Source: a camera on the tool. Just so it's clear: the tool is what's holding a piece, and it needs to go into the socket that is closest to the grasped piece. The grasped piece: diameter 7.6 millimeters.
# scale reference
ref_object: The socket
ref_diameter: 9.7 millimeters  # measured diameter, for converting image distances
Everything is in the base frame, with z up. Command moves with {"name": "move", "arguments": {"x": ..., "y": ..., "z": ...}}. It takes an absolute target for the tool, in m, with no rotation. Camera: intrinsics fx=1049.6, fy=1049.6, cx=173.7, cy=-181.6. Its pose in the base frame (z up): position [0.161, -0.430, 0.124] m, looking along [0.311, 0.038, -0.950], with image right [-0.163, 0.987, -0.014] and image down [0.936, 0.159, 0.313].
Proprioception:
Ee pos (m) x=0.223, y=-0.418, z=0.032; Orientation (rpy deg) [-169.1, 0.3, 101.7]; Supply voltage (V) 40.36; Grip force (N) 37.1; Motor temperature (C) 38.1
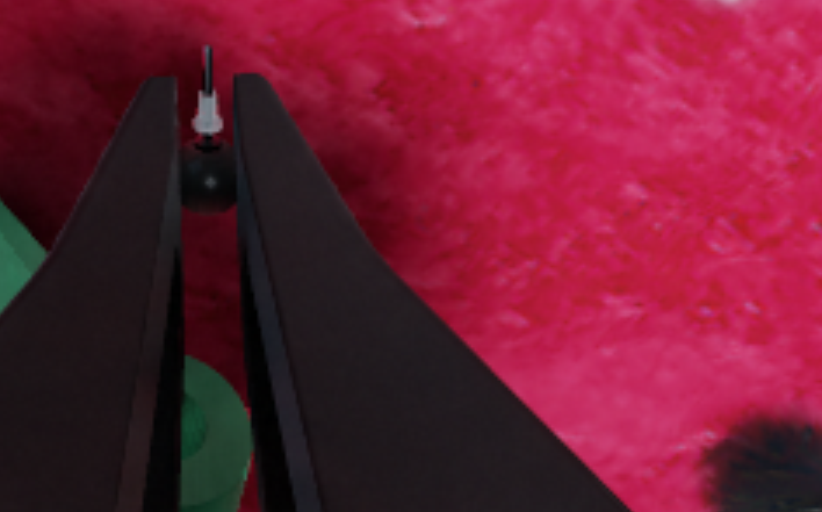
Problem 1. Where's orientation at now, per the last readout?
[-169.1, 0.3, 101.7]
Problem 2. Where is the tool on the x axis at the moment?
0.223 m
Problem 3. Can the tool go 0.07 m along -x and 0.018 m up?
{"name": "move", "arguments": {"x": 0.153, "y": -0.418, "z": 0.050}}
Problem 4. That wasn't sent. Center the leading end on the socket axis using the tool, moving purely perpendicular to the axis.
{"name": "move", "arguments": {"x": 0.223, "y": -0.418, "z": 0.032}}
